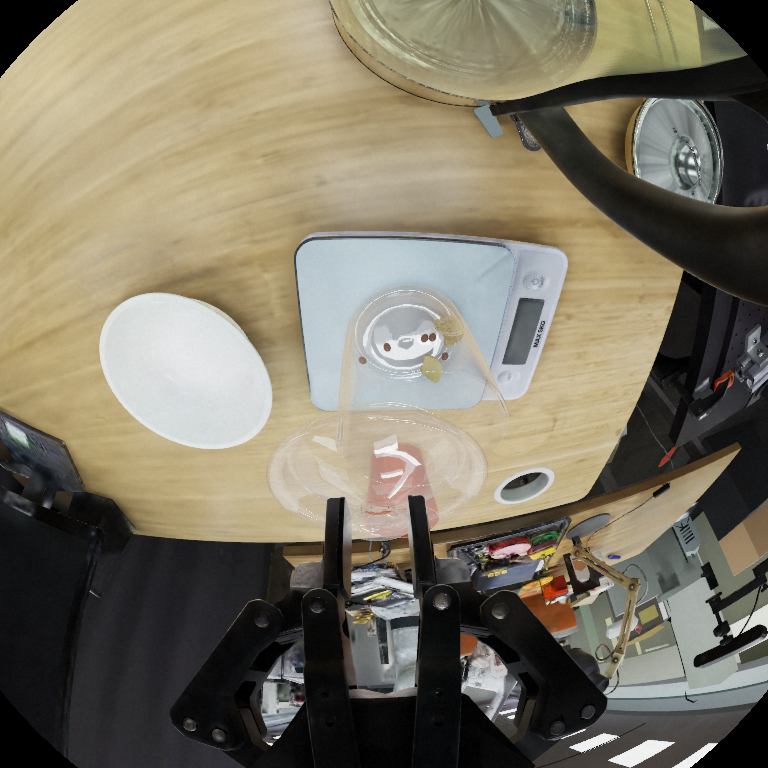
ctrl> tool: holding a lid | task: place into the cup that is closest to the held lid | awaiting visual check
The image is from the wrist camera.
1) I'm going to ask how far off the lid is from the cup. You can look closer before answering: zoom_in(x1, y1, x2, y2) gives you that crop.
zoom_in(170, 200, 620, 650)
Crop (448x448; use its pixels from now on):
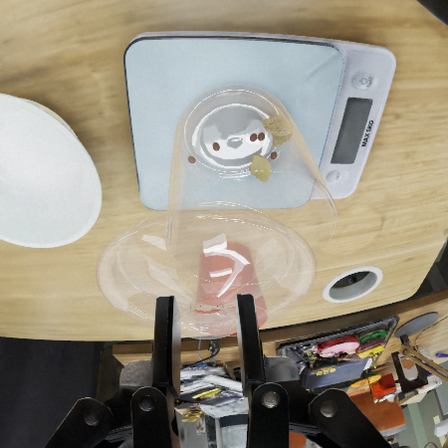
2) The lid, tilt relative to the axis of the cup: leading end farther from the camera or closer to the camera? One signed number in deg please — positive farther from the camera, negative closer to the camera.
0
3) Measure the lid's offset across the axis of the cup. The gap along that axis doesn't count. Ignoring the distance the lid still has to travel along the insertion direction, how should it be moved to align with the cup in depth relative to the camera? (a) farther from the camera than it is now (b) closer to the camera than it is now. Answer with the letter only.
a
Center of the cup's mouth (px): [253, 238]
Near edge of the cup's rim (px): [250, 172]
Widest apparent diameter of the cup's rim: 168 px
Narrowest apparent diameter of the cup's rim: 109 px
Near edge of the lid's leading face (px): [191, 199]
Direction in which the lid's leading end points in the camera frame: [-0.04, -0.65, 0.76]
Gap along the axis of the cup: 20 mm
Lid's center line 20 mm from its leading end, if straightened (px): [208, 303]
